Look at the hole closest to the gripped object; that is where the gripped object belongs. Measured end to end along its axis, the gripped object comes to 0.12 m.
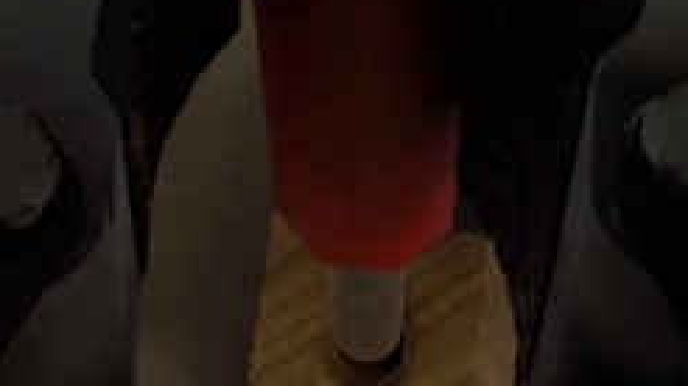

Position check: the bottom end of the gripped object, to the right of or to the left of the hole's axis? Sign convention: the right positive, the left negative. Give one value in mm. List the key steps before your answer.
Leading end at (367, 329), hole at (363, 339)
Gap along the axis ≈ 13.8 mm
Pushed straight in, it lands at (390, 339)
Its miss has a component of 27.1 px to the right
Scale that way ≈ 7.47 px/mm
Offset = 27.1 / 7.47 = 3.6 mm
Answer: 3.6
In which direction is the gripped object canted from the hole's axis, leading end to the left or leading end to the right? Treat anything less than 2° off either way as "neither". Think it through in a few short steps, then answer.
Leading end at (367, 329)
50 mm back along its center line: (366, 144)
If it were straight, that would be at (250, 276)
The difference has a component of 109.0 px to the right
At about 9.97 px/mm, that's 109.0 / 9.97 = 10.9 mm
Its rear end leans asin(10.9 / 50) = 13° that way, so its leading end points to the left
Answer: Left
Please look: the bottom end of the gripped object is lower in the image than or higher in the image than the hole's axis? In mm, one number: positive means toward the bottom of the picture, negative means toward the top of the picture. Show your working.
Leading end at (367, 329), hole at (363, 339)
Gap along the axis ≈ 13.8 mm
Pushed straight in, it lands at (390, 339)
Its miss has a component of 0.8 px toward the bottom of the picture
Scale that way ≈ 8.06 px/mm
Offset = 0.8 / 8.06 = 0.1 mm
Answer: 0.1
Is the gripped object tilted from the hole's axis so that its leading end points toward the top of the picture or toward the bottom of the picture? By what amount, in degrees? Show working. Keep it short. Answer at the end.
Leading end at (367, 329)
50 mm back along its center line: (366, 144)
If it were straight, that would be at (250, 276)
The difference has a component of 131.2 px toward the top of the picture
At about 10.52 px/mm, that's 131.2 / 10.52 = 12.5 mm
Its rear end leans asin(12.5 / 50) = 14° that way, so its leading end points toward the bottom of the picture
Answer: Down, 14°
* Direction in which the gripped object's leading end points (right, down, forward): [0.03, 0.63, 0.78]
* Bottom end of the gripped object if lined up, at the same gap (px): (338, 328)
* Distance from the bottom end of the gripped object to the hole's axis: 3.6 mm
